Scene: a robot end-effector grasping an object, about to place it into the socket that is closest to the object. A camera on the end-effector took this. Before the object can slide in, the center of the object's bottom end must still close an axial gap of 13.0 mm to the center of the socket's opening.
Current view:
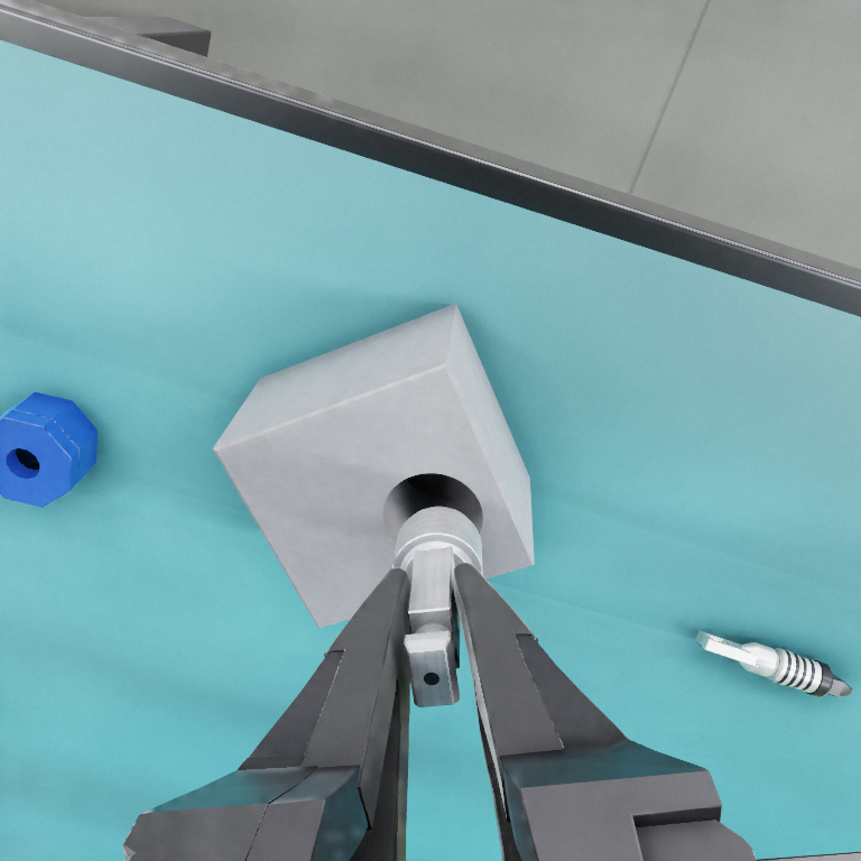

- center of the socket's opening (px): (432, 517)
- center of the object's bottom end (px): (439, 540)
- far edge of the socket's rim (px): (427, 558)
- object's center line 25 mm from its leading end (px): (436, 593)
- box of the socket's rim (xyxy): [382, 473, 482, 558]
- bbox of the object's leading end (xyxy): [399, 504, 479, 575]
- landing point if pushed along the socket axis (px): (442, 513)
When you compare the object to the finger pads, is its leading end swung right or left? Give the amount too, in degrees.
1° right
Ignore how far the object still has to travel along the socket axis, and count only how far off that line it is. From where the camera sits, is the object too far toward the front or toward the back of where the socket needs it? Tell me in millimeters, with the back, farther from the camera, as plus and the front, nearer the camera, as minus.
-2 mm
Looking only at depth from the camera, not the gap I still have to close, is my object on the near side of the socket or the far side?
It's on the near side.
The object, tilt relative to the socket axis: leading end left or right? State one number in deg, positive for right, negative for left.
-2
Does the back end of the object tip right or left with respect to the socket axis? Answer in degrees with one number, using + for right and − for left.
2
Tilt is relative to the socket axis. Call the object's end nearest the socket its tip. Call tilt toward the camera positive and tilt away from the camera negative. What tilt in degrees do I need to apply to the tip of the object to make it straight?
+6°
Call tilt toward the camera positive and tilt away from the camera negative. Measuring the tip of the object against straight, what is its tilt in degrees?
-6°
